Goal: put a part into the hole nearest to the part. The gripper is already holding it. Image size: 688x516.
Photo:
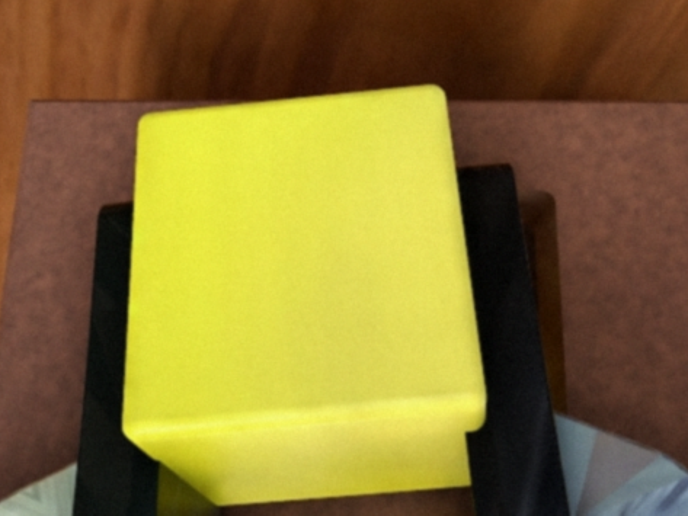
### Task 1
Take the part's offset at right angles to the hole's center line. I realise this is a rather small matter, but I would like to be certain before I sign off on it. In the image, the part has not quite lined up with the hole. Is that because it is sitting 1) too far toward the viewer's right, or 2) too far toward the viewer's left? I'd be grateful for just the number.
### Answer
2
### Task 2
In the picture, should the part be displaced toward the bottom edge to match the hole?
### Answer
No
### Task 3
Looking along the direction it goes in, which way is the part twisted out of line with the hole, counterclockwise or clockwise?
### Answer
It's twisted 5° counterclockwise out of line.
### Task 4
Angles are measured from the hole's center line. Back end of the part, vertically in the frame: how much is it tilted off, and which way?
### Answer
13°, up
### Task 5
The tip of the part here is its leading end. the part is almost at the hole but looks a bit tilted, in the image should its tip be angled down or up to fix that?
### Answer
its tip should be angled up.
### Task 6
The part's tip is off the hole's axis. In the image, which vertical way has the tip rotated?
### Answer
Down
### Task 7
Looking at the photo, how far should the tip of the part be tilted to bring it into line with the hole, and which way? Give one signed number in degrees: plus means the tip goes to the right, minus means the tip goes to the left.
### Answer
-3°
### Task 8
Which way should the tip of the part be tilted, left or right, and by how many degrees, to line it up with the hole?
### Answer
Left, 3 degrees
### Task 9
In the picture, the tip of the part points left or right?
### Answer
right
